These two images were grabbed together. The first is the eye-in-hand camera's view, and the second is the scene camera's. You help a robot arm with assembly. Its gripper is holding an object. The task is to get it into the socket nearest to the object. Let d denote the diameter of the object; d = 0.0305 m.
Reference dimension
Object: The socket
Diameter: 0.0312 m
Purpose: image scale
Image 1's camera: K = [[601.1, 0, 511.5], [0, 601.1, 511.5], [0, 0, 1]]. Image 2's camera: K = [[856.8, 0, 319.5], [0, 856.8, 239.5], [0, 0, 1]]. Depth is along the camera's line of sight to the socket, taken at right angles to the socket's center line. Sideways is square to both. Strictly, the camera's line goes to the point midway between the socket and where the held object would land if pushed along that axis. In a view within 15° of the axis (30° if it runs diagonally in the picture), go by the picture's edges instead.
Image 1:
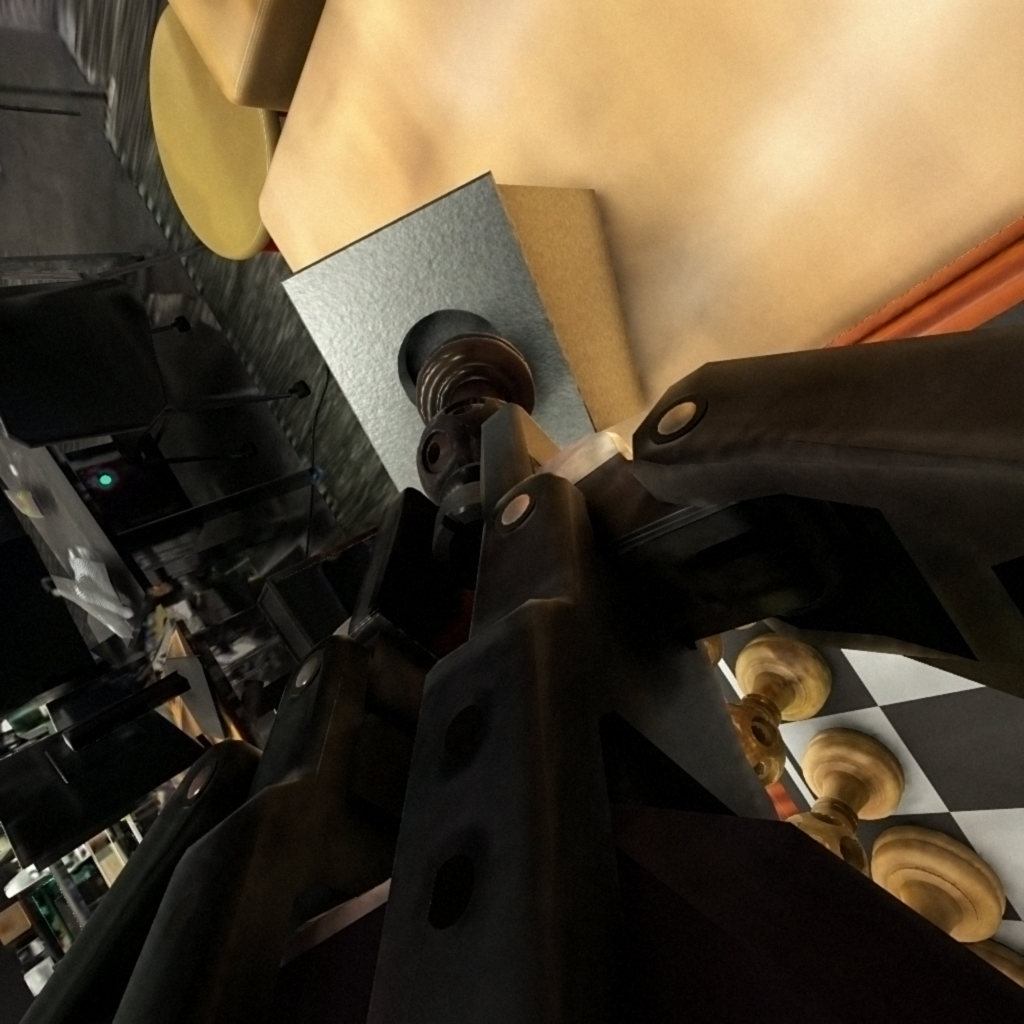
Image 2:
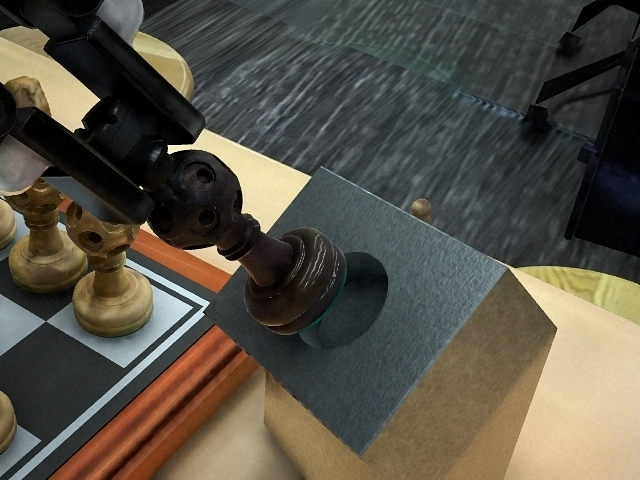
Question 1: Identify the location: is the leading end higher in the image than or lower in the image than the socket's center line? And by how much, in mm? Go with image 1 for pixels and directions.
3.7 mm lower

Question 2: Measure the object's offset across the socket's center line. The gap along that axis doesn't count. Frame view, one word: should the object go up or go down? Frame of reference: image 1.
up

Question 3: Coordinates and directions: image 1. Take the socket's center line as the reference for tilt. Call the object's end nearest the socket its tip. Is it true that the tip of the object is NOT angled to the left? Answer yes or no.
no

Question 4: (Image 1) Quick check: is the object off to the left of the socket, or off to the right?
It's off to the right.

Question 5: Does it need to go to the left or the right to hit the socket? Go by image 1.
left

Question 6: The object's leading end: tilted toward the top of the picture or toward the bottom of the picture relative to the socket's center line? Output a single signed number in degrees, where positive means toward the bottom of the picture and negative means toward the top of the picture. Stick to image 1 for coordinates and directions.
-7

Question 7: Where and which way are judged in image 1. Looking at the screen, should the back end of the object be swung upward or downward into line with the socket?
upward
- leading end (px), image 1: [474, 387]
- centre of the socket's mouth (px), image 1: [454, 368]
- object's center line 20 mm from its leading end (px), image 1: [477, 415]
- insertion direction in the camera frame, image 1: [0.00, -0.41, 0.91]
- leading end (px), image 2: [307, 289]
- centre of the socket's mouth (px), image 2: [340, 299]
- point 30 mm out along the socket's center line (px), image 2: [279, 246]
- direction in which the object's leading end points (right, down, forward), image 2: [0.63, 0.54, 0.56]
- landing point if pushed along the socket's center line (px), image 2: [320, 301]
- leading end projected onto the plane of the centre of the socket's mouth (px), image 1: [476, 382]

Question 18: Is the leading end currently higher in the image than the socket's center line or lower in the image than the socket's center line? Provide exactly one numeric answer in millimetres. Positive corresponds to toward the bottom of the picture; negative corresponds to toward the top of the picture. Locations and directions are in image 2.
4.1

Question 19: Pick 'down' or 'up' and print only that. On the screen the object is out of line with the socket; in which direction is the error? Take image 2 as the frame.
down

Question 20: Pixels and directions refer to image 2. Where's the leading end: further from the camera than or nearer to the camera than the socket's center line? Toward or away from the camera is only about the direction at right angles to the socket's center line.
further

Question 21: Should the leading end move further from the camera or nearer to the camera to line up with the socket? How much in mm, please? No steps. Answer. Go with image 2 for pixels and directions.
5.6 mm nearer
